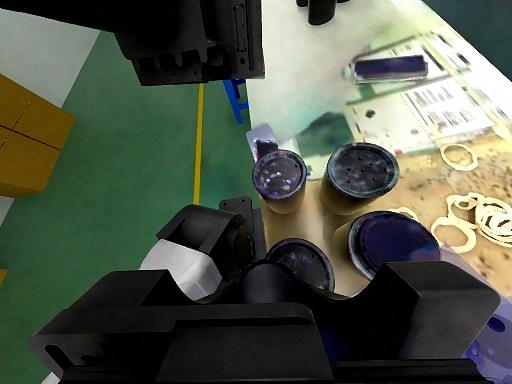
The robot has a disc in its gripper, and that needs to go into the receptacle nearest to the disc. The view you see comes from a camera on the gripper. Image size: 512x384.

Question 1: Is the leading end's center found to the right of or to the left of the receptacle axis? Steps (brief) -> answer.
Leading end at (267, 291), receptacle at (296, 274)
Gap along the axis ≈ 10.0 mm
Pushed straight in, it lands at (269, 289)
Its miss has a component of 27.4 px left
Scale that way ≈ 0.98 px/mm
Offset = 27.4 / 0.98 = 28.0 mm
Answer: Left
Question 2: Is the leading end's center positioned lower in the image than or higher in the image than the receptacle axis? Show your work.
Leading end at (267, 291), receptacle at (296, 274)
Gap along the axis ≈ 10.0 mm
Pushed straight in, it lands at (269, 289)
Its miss has a component of 15.8 px toward the bottom of the picture
Scale that way ≈ 1.11 px/mm
Offset = 15.8 / 1.11 = 14.2 mm
Answer: Lower
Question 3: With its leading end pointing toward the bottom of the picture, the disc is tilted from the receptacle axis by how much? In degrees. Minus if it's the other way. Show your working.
Leading end at (267, 291)
10 mm back along its center line: (268, 294)
If it were straight, that would be at (265, 294)
The difference has a component of 0.3 px toward the top of the picture
At about 1.28 px/mm, that's 0.3 / 1.28 = 0.2 mm
Its rear end leans asin(0.2 / 10) = 1° that way, so its leading end points toward the bottom of the picture
Answer: 1
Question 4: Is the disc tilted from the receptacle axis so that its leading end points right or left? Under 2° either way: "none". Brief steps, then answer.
Leading end at (267, 291)
10 mm back along its center line: (268, 294)
If it were straight, that would be at (265, 294)
The difference has a component of 2.4 px right
At about 1.08 px/mm, that's 2.4 / 1.08 = 2.2 mm
Its rear end leans asin(2.2 / 10) = 13° that way, so its leading end points left
Answer: Left
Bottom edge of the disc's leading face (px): (268, 329)
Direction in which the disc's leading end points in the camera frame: [0.04, 0.37, 0.93]
